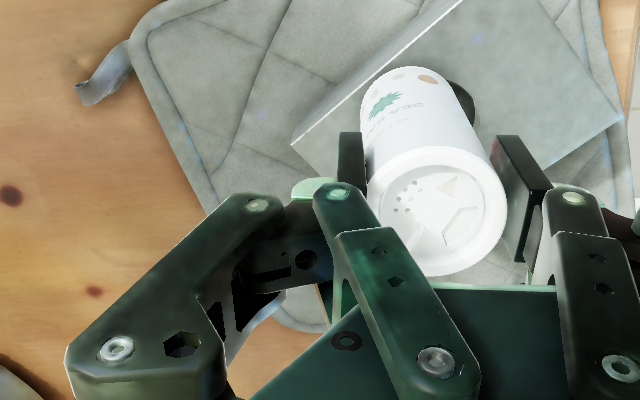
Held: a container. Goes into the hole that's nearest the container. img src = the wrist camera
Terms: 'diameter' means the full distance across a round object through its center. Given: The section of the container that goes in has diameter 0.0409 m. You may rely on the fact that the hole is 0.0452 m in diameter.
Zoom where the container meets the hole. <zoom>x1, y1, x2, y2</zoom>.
<zoom>240, 0, 600, 360</zoom>
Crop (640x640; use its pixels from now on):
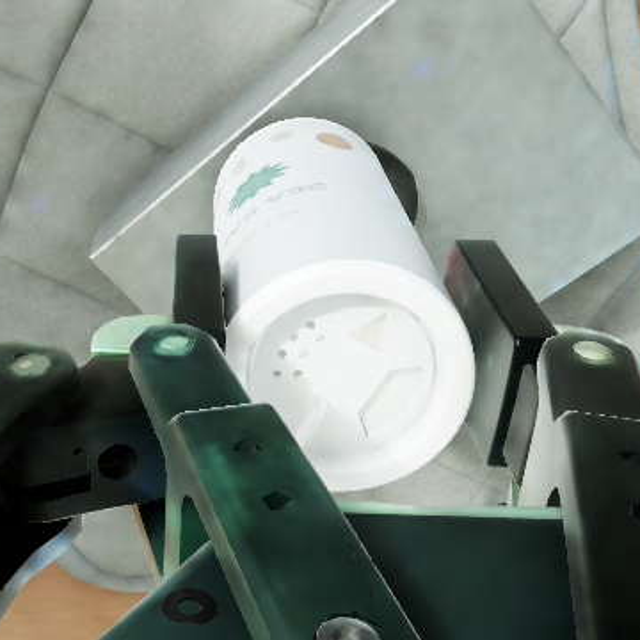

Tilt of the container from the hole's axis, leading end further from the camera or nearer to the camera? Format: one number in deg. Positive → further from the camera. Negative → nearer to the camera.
1

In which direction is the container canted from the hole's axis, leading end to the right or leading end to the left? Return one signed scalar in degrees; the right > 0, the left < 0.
-1

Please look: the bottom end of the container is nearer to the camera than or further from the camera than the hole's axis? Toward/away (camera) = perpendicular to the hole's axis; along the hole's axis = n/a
Nearer

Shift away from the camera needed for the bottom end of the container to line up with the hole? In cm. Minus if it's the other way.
0.98

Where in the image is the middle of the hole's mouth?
[333, 227]

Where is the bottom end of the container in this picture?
[299, 202]

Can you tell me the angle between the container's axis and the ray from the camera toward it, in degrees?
20°

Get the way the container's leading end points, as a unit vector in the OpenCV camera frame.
[0.07, -0.47, 0.88]
